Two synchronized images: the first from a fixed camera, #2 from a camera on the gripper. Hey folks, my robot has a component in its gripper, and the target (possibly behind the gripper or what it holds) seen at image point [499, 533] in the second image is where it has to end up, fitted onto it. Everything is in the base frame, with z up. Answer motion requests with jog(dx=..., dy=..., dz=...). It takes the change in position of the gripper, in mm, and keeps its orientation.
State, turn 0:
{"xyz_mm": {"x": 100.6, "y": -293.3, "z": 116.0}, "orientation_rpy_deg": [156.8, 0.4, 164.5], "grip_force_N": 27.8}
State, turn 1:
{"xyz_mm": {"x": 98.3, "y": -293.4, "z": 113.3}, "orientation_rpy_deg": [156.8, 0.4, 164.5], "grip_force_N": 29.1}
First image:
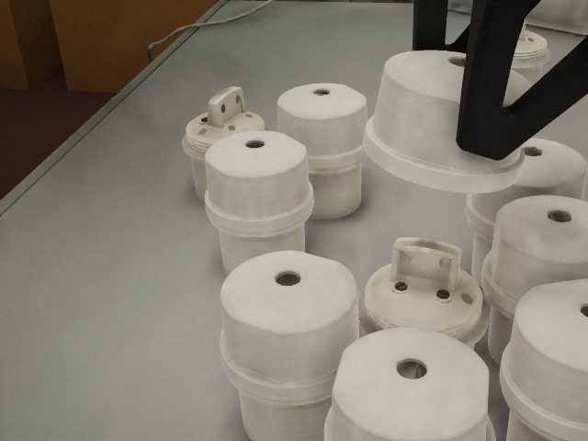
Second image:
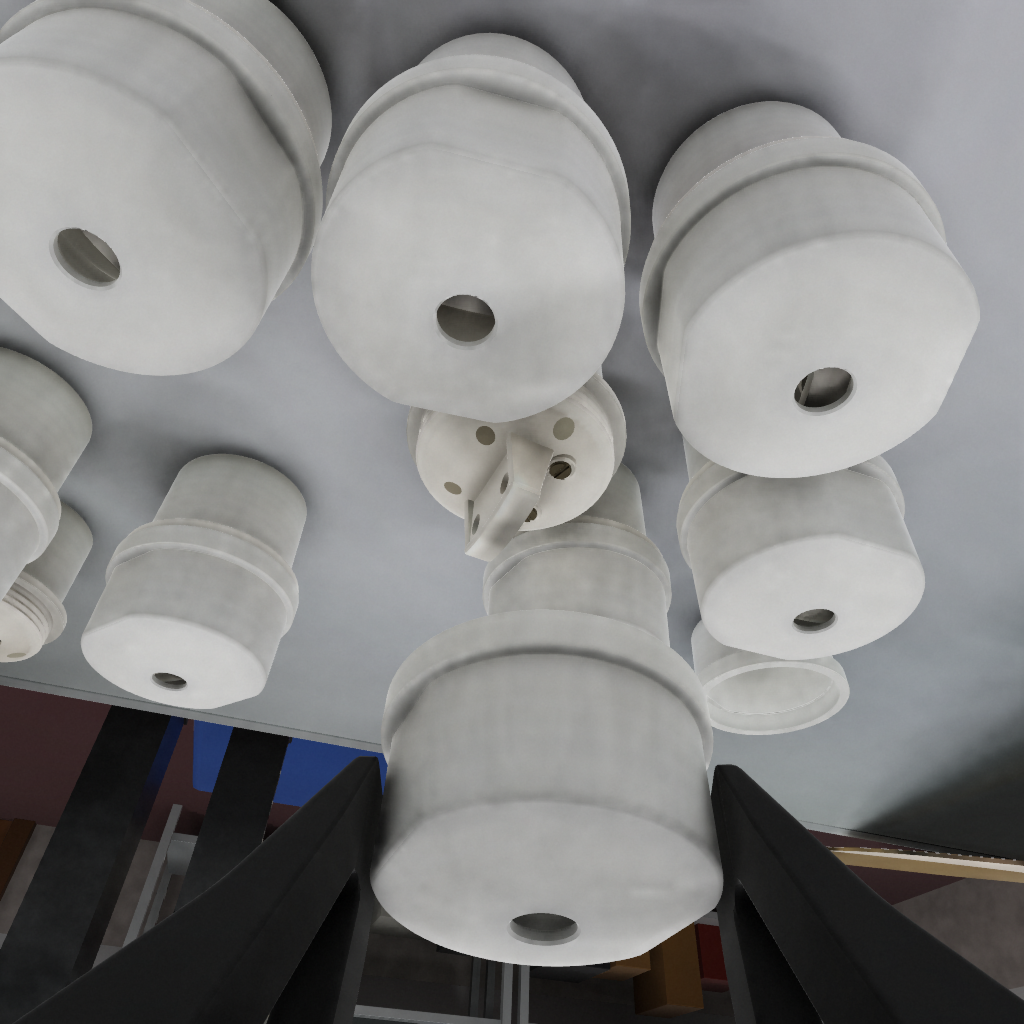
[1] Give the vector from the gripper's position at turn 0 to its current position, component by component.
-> {"x": -2.3, "y": -0.1, "z": -2.7}

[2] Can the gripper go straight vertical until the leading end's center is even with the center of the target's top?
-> jog(dx=0.0, dy=0.0, dz=-39.5)

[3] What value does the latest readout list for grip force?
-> 29.1 N
